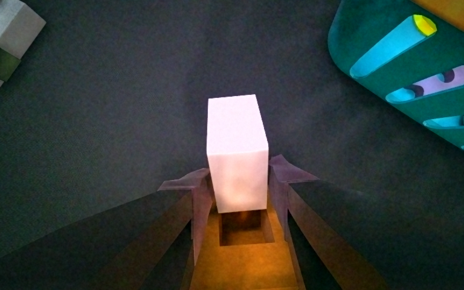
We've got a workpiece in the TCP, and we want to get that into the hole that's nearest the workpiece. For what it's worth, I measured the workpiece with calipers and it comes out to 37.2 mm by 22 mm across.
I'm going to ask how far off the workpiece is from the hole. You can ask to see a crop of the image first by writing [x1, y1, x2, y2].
[150, 70, 370, 290]
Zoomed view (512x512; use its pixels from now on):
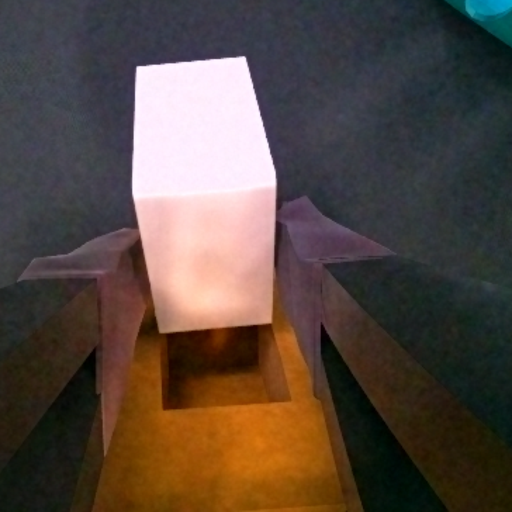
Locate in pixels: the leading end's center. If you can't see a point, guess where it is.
(208, 257)
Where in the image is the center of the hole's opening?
(217, 337)
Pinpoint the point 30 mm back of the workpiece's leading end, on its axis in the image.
(199, 146)
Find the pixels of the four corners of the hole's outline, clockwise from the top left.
(161, 291), (259, 284), (294, 401), (160, 410)
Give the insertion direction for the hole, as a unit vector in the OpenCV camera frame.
[0.05, 0.94, 0.34]
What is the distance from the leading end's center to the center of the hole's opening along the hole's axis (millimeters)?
12 mm
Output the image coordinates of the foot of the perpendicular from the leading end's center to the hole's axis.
(215, 286)
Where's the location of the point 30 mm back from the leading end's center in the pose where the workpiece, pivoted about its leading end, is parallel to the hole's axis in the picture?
(202, 120)
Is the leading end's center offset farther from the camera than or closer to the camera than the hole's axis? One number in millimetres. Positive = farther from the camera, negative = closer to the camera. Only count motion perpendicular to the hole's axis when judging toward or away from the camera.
12
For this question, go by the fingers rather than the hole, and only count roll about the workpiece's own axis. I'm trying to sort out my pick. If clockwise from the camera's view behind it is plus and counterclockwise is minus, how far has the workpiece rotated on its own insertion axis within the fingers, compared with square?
-4°
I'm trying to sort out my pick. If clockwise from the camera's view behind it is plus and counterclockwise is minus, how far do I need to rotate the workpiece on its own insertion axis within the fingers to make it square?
4°
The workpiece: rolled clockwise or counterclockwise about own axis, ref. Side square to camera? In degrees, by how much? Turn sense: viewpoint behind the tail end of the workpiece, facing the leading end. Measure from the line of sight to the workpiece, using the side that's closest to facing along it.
counterclockwise, 1°
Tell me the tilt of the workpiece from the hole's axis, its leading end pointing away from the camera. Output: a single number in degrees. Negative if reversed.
21
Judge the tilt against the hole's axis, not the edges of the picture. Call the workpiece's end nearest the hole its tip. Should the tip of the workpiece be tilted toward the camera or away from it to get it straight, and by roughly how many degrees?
Toward the camera, 21°
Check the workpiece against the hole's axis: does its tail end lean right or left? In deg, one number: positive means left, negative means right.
1
